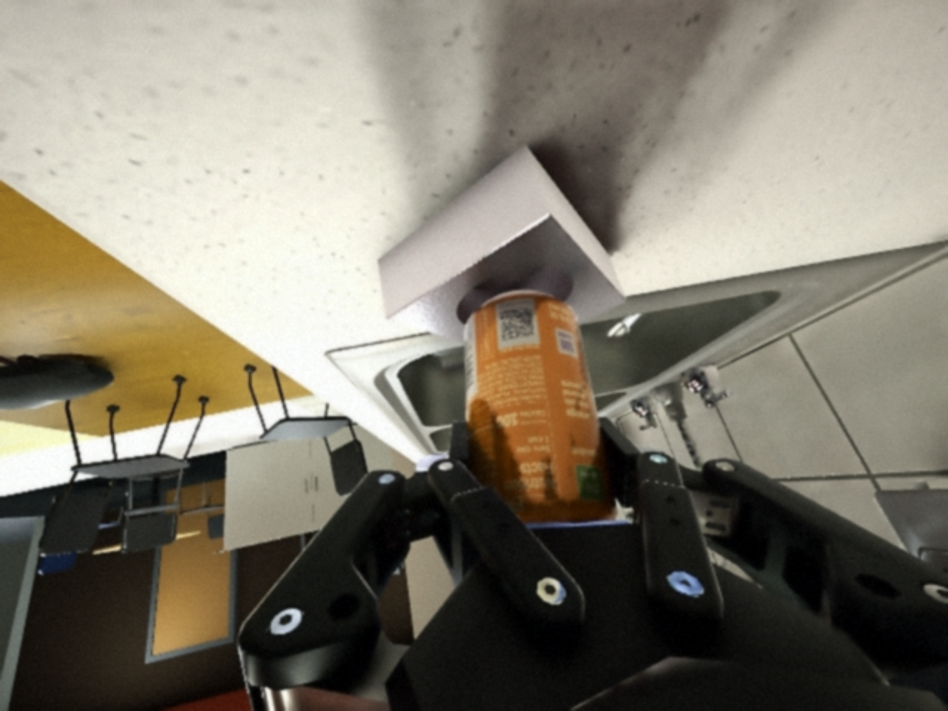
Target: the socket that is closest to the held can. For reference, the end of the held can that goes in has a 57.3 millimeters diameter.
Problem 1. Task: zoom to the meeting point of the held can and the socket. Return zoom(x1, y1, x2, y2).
zoom(240, 210, 660, 630)
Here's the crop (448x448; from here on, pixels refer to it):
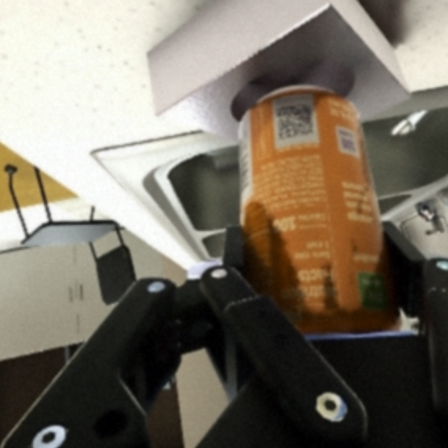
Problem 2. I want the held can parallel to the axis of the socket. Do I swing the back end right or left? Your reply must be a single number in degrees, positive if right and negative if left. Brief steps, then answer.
Leading end at x=297, y=114
50 mm back along its center line: x=307, y=212
If it were straight, that would be at x=325, y=214
The difference has a component of 15.7 px left
At about 2.33 px/mm, that's 15.7 / 2.33 = 6.7 mm
Its back end leans asin(6.7 / 50) = 8° that way, so its leading end points right
Answer: 8
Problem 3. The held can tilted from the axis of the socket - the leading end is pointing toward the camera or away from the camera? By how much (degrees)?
10° away
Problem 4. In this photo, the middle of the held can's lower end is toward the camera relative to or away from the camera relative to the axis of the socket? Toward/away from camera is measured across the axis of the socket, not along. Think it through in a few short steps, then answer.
Leading end at x=297, y=114, socket at x=292, y=98
Gap along the axis ≈ 6.8 mm
Pushed straight in, it lands at x=293, y=102
Its miss has a component of 4.2 px away from the camera
Scale that way ≈ 0.93 px/mm
Offset = 4.2 / 0.93 = 4.5 mm
Answer: away
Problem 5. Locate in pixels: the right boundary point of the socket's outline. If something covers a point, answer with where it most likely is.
x=355, y=79
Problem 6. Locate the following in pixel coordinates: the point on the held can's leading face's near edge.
x=289, y=84
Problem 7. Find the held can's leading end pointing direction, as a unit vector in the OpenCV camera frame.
[-0.03, -0.87, 0.48]
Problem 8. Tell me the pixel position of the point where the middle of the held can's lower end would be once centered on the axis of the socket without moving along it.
x=296, y=110
